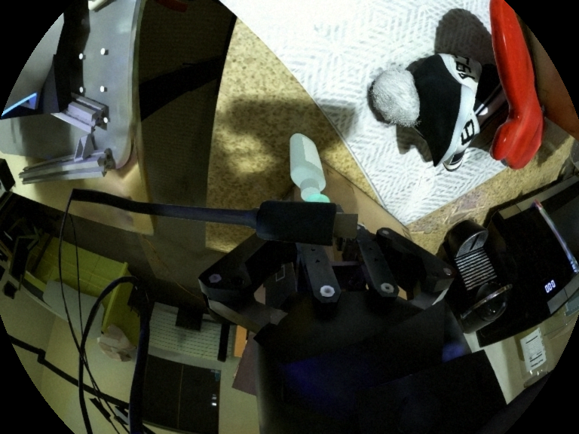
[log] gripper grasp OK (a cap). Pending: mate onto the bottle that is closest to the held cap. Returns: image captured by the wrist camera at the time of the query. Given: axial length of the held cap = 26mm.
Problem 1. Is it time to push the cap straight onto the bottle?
Not yet. Shift the cap 4.3 mm left. Then guide it straight on.

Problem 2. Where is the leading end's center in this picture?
[316, 203]

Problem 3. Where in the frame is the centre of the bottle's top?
[310, 194]

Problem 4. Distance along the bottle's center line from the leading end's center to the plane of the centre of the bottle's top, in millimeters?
12.7 mm

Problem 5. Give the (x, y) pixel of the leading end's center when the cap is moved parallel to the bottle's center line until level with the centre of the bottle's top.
[315, 193]

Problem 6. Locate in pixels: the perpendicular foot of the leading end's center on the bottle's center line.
[312, 204]
